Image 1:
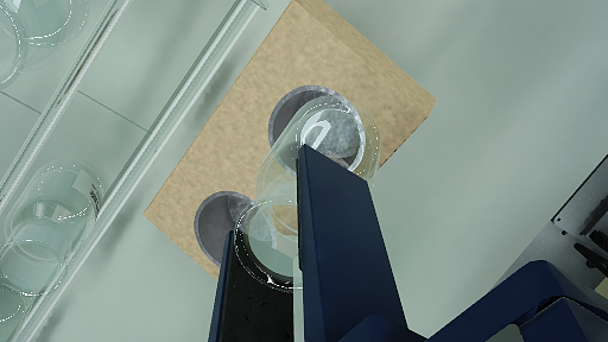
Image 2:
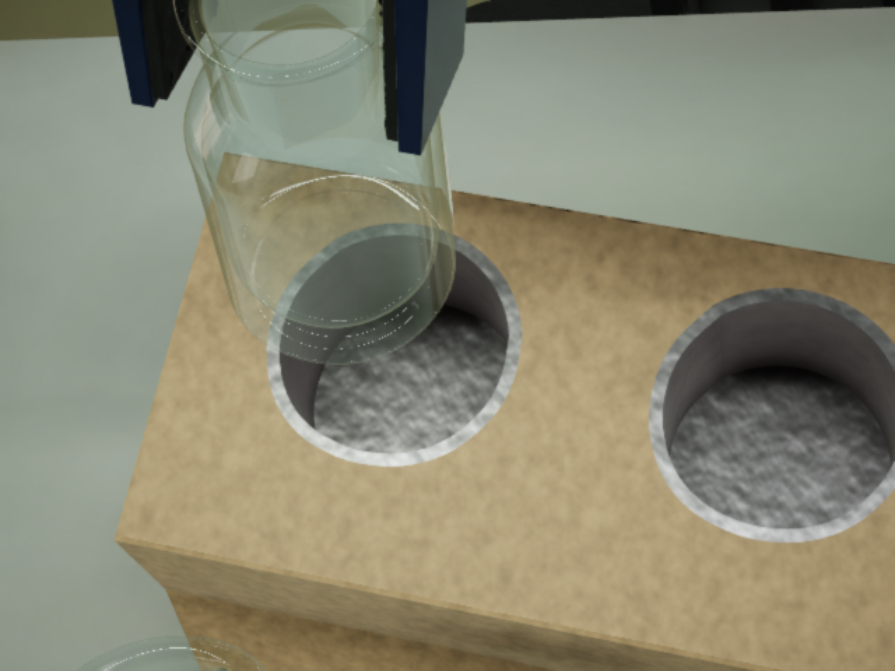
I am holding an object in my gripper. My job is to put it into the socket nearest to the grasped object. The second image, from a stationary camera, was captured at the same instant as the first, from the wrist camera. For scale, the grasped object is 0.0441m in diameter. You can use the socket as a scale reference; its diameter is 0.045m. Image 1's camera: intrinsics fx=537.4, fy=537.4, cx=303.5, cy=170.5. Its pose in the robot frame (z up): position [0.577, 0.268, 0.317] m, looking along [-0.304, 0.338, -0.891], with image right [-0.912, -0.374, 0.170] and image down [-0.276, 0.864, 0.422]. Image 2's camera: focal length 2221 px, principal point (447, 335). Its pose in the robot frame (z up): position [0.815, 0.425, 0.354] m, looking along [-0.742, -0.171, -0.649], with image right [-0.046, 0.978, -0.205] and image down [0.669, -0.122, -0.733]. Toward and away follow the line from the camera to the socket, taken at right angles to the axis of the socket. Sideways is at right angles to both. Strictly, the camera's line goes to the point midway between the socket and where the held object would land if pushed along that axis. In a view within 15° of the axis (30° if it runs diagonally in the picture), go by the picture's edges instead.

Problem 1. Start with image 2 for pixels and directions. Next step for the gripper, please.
Swing the object's back end 6 degrees left and 6 degrees towards the camera, pivoting on its leading end. Move the object 3 mm right and 13 mm towards the camera. Then push it straight in.
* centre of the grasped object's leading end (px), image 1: (334, 140)
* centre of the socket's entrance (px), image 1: (315, 136)
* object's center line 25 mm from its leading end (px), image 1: (323, 162)
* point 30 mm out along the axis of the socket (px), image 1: (294, 153)
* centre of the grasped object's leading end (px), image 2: (341, 267)
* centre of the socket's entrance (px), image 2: (392, 343)
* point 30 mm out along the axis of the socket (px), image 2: (368, 288)
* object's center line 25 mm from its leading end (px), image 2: (327, 199)
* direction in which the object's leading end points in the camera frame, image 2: [0.06, 0.46, 0.88]
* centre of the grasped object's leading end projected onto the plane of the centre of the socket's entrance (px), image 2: (352, 292)
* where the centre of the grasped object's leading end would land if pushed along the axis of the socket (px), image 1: (341, 133)

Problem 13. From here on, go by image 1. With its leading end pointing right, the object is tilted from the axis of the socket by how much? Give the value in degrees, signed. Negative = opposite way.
-6

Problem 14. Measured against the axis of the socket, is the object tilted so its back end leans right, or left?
right
